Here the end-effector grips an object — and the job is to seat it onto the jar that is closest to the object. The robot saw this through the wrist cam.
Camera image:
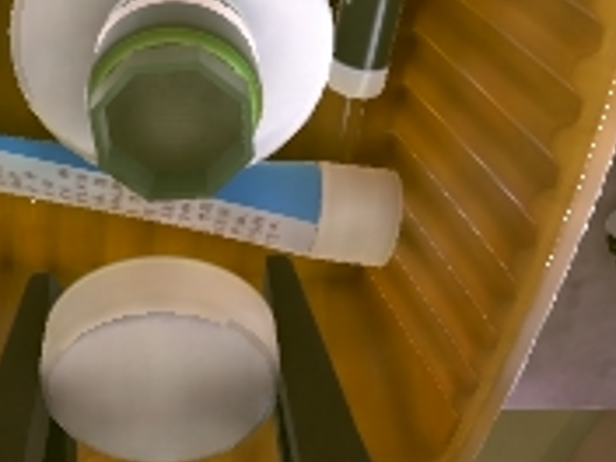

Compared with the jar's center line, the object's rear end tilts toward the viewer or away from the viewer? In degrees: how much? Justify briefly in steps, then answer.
If it were straight, the object would be seen about 46° from end-on
It's seen about 43° from end-on
Its rear end leans 46 - 43 = 3° toward the viewer, so its leading end points away from the viewer
Answer: Toward, 3°

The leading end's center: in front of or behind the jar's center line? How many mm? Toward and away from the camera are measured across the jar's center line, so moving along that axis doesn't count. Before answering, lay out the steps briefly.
Leading end at [161, 344], jar at [173, 136]
Gap along the axis ≈ 28.2 mm
Pushed straight on, it lands at [169, 222]
Its miss has a component of 85.8 px away from the viewer
Scale that way ≈ 5.2 px/mm
Offset = 85.8 / 5.2 = 16.5 mm
Answer: Behind, 16.5 mm
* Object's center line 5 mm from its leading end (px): [160, 369]
